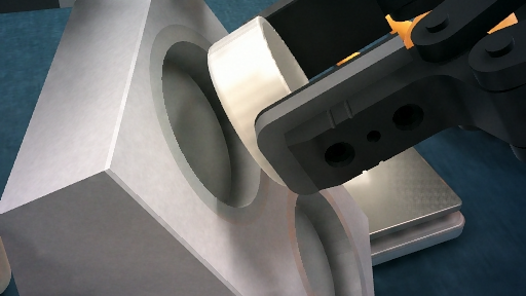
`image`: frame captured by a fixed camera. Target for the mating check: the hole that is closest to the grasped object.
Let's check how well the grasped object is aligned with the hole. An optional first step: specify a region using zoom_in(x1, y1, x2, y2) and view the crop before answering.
zoom_in(150, 0, 430, 280)
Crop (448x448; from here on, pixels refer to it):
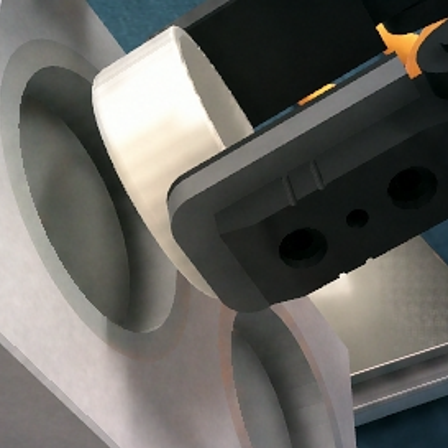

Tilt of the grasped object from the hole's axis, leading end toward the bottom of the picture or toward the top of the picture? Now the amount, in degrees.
Down, 7°

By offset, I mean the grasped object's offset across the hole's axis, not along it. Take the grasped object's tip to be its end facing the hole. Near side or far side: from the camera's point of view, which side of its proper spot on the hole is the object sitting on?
Far side

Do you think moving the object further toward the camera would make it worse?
No

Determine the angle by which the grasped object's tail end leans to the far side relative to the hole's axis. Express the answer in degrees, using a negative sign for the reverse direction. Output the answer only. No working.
10

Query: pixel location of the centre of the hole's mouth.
(104, 197)

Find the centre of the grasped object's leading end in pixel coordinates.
(156, 189)

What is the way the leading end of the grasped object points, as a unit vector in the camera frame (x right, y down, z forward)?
[-0.85, 0.47, 0.22]

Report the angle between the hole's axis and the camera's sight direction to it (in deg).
65°

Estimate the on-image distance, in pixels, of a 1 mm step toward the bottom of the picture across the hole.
6.4

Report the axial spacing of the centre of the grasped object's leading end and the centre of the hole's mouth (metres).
0.0073 m

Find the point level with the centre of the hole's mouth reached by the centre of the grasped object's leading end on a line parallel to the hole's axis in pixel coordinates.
(117, 205)
